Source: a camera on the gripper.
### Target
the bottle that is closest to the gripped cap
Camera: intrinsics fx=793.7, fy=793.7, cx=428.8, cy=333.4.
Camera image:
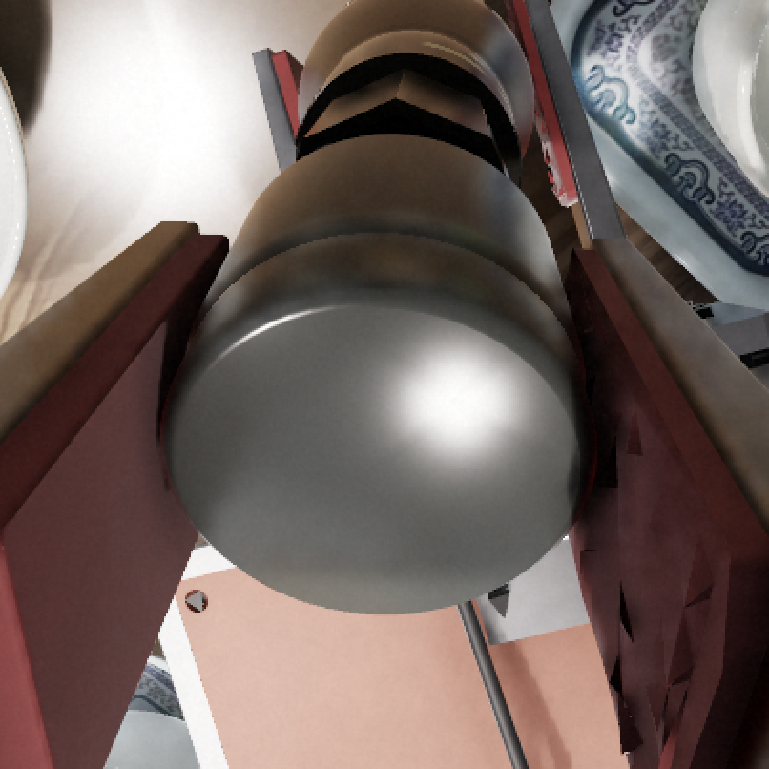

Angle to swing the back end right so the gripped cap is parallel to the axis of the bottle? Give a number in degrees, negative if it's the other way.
-1
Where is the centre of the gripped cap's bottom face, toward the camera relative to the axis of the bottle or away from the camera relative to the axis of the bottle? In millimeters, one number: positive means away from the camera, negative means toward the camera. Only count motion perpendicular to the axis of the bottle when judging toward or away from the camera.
4.3
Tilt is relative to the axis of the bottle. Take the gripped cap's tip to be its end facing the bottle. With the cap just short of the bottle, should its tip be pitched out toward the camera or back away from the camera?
Back away from the camera
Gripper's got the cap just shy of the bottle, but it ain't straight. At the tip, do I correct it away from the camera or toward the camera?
Away
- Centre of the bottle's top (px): (399, 227)
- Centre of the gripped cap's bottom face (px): (394, 292)
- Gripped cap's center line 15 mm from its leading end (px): (387, 380)
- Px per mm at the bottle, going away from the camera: 9.4
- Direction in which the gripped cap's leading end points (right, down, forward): [0.00, -0.52, 0.85]
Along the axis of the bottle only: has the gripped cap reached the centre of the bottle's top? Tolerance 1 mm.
No
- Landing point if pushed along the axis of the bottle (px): (398, 267)
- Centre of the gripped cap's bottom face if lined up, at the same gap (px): (396, 249)
